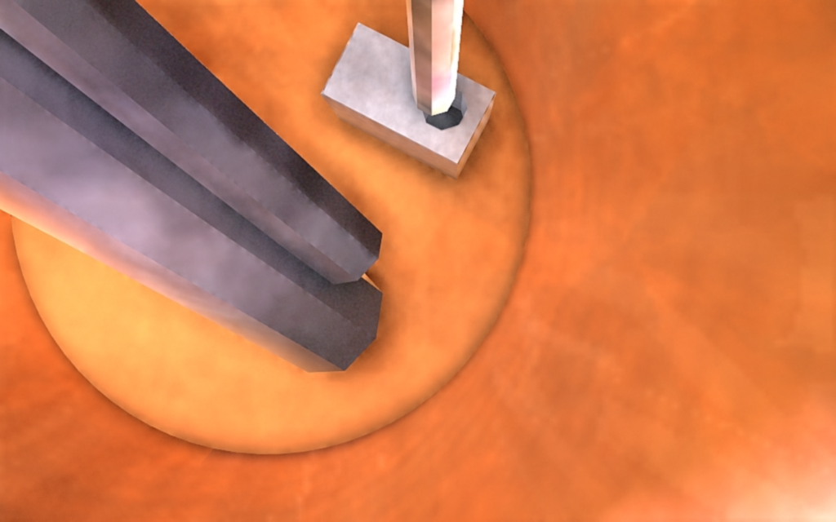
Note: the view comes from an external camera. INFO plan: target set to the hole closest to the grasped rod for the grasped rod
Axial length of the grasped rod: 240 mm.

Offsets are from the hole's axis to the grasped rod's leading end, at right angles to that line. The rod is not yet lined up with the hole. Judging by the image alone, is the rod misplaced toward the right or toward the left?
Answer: Toward the left
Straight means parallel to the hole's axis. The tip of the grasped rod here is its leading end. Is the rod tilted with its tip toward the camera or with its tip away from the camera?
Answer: It's tilted 8° with its tip toward the camera.
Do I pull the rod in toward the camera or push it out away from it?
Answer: Pull it in toward the camera, 2.6 mm.
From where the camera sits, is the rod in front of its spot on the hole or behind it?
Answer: behind
